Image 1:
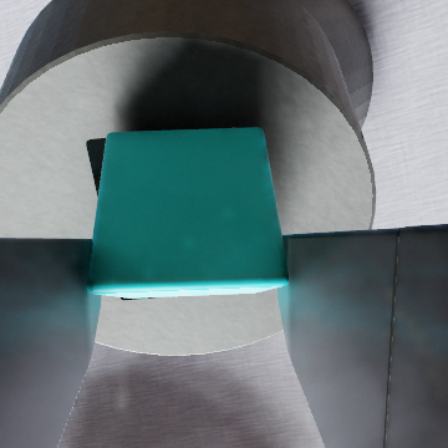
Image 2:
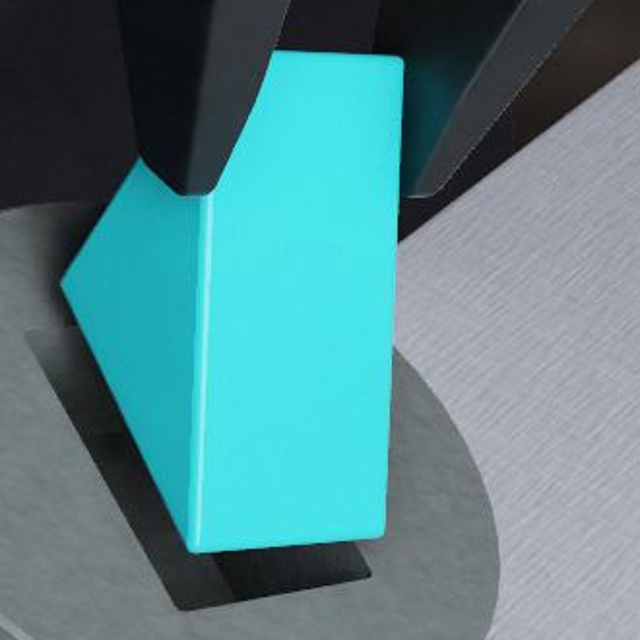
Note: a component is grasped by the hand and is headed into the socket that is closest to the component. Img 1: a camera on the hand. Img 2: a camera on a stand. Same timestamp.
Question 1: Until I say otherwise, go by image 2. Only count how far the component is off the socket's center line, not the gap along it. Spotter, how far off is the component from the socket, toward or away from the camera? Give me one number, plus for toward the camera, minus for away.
-4.7 mm

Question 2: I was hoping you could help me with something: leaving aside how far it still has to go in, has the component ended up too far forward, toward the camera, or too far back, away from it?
back

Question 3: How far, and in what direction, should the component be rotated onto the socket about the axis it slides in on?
3.9 degrees counterclockwise

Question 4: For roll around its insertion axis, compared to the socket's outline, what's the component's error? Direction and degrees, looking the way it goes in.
Clockwise 3.9°

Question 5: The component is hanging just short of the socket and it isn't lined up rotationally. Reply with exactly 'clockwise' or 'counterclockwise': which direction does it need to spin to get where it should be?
counterclockwise
